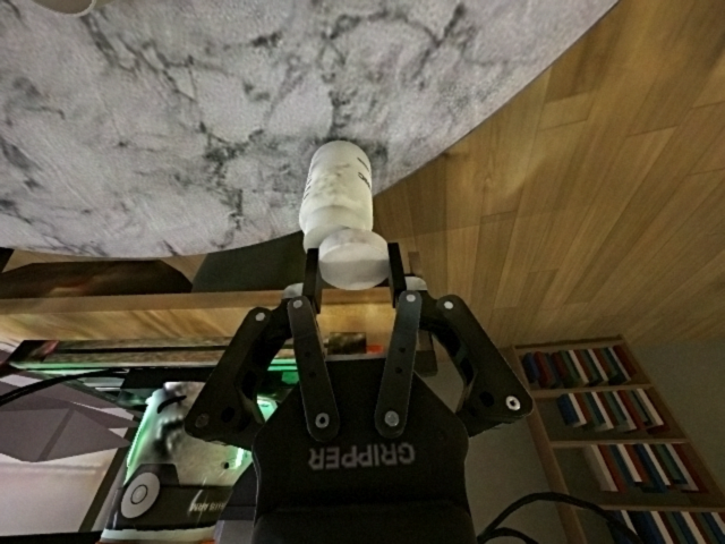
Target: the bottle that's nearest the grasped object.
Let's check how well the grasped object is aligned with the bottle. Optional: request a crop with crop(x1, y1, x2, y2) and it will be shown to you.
crop(250, 140, 440, 330)
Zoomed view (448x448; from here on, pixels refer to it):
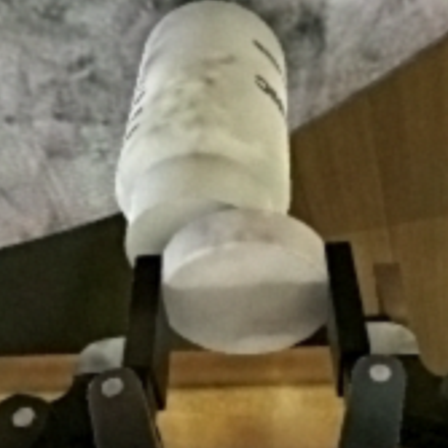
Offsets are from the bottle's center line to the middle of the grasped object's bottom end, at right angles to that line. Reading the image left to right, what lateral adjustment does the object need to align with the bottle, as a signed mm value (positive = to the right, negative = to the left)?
-13 mm
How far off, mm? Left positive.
-13 mm
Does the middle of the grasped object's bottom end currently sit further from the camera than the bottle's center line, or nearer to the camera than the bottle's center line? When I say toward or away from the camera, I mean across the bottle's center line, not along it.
further
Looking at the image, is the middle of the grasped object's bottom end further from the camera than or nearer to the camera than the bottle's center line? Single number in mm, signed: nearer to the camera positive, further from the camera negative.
-3
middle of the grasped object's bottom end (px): (246, 270)
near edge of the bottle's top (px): (199, 196)
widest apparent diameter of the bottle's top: 147 px
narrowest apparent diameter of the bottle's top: 100 px
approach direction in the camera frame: [0.00, -0.79, 0.62]
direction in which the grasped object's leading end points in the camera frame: [-0.03, -0.78, 0.62]
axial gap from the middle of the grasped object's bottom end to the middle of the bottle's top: 3 mm
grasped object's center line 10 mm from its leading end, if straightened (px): (245, 298)
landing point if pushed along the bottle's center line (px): (246, 262)
